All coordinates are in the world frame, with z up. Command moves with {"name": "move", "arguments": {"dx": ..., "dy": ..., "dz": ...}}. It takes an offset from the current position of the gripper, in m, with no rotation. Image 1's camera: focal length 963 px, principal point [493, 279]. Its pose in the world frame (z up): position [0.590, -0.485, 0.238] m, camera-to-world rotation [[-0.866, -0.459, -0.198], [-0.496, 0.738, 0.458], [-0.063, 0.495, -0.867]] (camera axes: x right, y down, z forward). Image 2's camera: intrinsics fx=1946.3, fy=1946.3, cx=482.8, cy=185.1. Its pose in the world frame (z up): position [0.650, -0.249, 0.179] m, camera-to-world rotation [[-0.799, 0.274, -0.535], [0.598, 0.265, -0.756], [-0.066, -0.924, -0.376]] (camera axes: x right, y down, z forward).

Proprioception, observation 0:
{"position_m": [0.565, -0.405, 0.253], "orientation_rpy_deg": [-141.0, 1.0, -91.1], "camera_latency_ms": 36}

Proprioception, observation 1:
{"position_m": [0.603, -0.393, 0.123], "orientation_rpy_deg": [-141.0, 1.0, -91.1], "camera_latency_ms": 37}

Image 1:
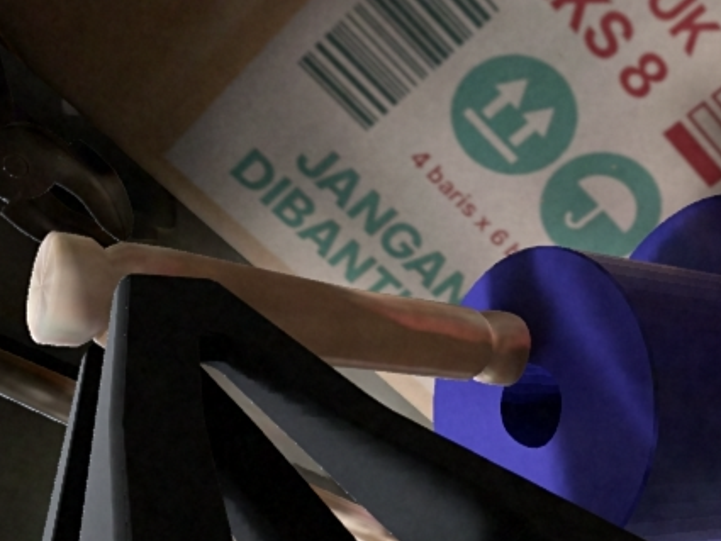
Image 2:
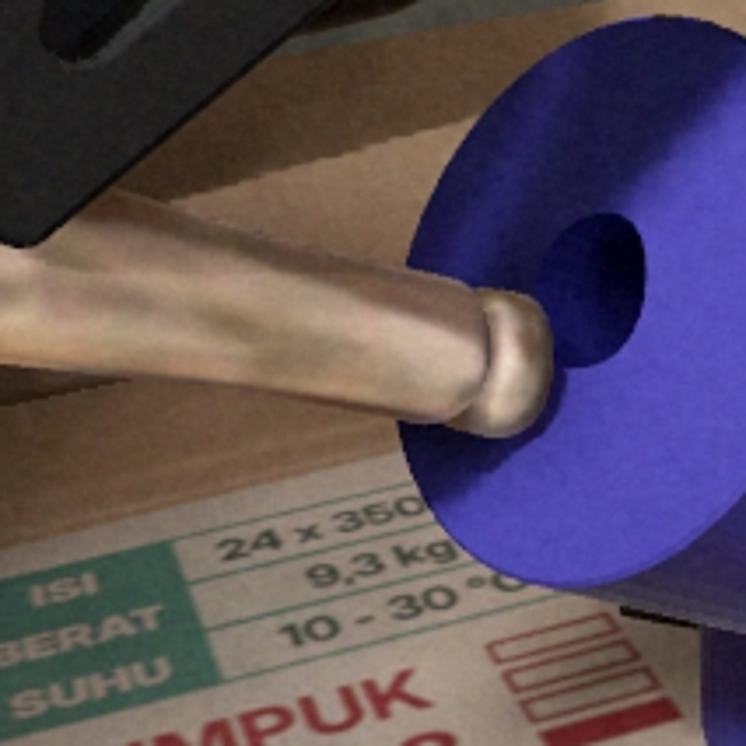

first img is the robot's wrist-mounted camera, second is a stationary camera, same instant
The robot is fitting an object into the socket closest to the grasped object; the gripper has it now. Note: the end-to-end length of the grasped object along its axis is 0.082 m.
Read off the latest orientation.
[-141.0, 1.0, -91.1]
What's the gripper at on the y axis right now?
-0.393 m
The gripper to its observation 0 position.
{"name": "move", "arguments": {"dx": -0.038, "dy": -0.012, "dz": 0.130}}
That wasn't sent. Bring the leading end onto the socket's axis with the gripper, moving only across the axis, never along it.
{"name": "move", "arguments": {"dx": -0.006, "dy": 0.004, "dz": 0.009}}
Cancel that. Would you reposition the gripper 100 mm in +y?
{"name": "move", "arguments": {"dx": 0.000, "dy": 0.100, "dz": 0.000}}
